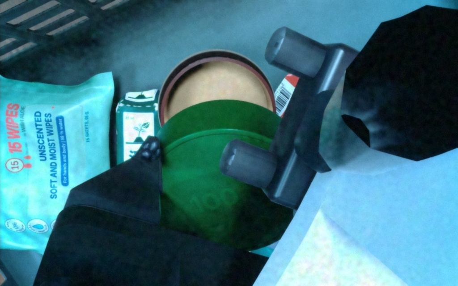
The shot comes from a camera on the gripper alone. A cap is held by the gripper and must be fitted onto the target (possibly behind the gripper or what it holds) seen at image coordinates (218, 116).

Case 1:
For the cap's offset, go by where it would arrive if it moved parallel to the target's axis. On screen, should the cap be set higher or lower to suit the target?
higher
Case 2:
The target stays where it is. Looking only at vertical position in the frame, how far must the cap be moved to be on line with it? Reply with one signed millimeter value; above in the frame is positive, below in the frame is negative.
+16.7 mm
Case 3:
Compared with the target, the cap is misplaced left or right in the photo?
Right
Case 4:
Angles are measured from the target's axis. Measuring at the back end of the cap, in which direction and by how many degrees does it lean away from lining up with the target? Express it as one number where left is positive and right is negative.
+4°
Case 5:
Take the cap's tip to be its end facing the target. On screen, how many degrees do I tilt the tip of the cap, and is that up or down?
22°, down
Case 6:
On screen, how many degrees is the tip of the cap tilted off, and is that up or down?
22°, up
